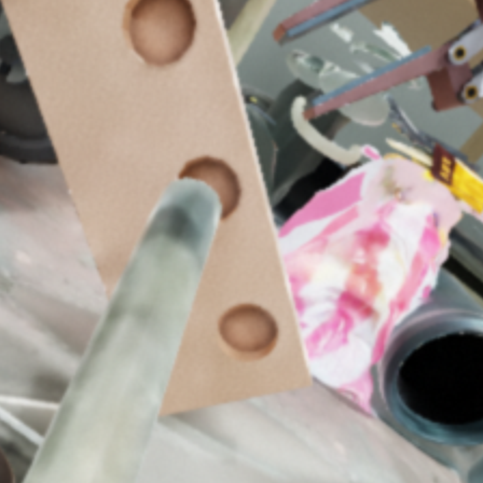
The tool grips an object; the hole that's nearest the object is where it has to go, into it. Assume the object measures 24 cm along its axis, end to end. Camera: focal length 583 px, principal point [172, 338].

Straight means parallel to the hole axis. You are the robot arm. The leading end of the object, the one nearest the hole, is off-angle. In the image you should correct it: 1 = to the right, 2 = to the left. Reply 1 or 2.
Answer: 2

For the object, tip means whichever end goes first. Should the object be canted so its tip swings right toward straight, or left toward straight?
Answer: Left

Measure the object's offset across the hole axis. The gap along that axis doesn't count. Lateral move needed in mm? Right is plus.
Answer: 2.7 mm

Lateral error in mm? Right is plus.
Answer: -2.7 mm

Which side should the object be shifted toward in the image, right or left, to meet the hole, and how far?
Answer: Right, 2.7 mm

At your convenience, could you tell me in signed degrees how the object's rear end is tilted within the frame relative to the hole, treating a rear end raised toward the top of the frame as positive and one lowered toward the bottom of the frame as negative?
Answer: -24.1°

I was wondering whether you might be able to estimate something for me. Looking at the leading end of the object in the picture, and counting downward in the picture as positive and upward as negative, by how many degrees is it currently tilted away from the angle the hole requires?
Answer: -24.1°

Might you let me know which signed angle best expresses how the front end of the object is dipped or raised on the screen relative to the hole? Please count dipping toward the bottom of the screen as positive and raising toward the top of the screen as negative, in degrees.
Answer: -24.1°
